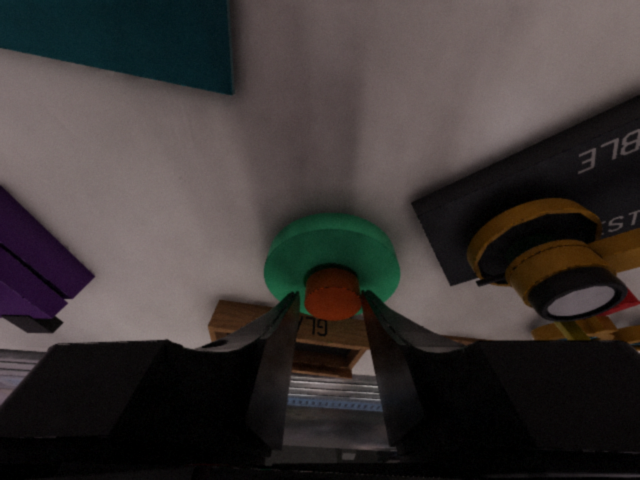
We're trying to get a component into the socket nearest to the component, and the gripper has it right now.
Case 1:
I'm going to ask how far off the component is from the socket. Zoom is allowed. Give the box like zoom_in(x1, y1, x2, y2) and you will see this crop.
zoom_in(300, 220, 400, 320)
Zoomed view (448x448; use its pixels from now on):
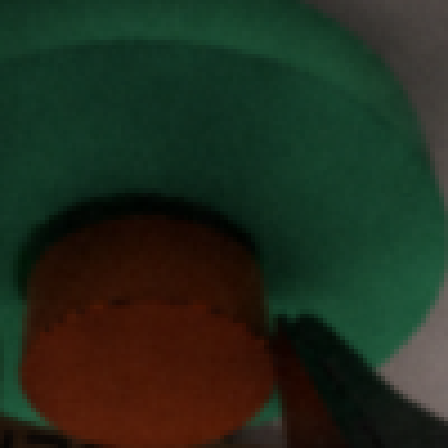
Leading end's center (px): [145, 296]
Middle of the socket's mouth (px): [139, 279]
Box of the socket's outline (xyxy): [14, 194, 264, 352]
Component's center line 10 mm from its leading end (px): [146, 352]
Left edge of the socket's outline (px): [14, 278]
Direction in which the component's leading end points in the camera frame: [0.02, -0.64, 0.77]
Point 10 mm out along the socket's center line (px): [139, 335]
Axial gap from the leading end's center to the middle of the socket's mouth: 0.7 mm
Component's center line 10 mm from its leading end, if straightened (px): [145, 352]
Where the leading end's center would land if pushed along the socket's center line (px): [145, 293]

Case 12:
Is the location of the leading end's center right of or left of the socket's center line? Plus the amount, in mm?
1.0 mm right

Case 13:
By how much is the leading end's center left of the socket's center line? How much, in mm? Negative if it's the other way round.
-1.0
